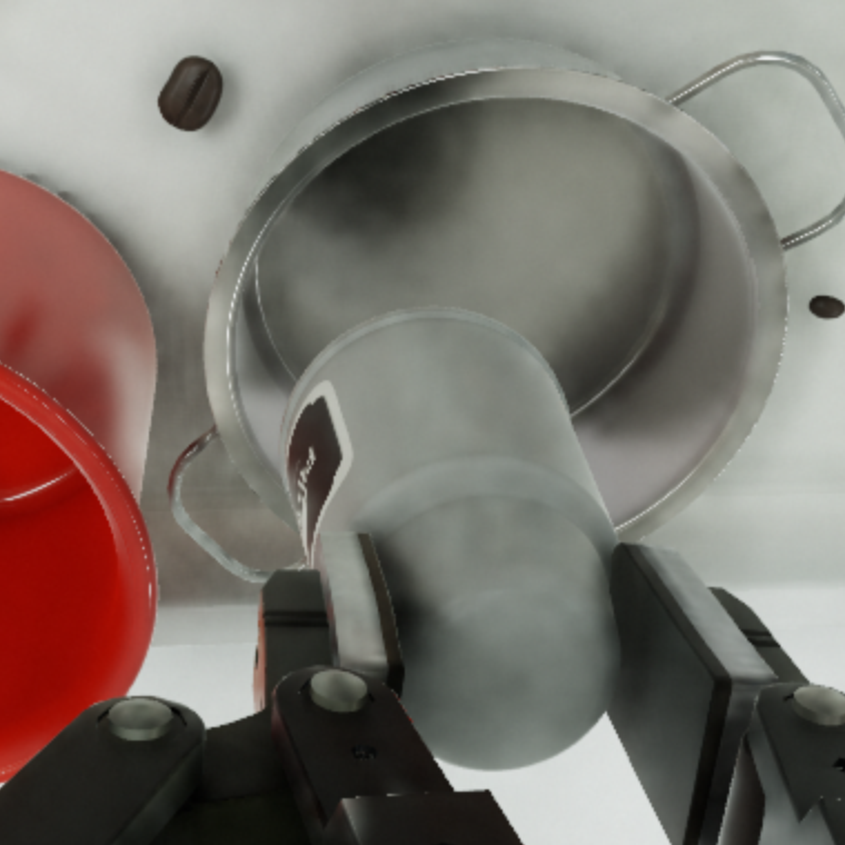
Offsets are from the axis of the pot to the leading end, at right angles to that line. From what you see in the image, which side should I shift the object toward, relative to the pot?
The right
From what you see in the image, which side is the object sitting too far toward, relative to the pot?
The left
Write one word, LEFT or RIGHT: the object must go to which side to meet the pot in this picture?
RIGHT
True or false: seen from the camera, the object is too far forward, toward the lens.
False
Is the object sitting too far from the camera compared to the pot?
Yes
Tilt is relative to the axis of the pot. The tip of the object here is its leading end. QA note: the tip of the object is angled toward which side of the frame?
Left
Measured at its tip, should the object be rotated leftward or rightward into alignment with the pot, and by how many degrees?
Rightward, 4°
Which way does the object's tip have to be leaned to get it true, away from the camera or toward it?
Toward
